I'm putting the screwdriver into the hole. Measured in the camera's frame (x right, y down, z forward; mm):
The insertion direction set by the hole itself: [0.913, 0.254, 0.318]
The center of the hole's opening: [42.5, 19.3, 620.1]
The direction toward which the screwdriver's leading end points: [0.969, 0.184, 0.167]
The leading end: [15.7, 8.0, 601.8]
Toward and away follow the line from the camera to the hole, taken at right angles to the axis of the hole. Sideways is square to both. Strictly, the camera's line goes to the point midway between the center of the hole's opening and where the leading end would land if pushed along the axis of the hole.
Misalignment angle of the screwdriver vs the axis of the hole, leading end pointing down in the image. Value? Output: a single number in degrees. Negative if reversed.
-5
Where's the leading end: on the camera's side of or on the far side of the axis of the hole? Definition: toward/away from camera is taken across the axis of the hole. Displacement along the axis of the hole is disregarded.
Camera's side
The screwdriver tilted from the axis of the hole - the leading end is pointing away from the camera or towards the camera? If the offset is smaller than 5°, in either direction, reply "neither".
Towards
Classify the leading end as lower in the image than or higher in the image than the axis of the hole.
Higher
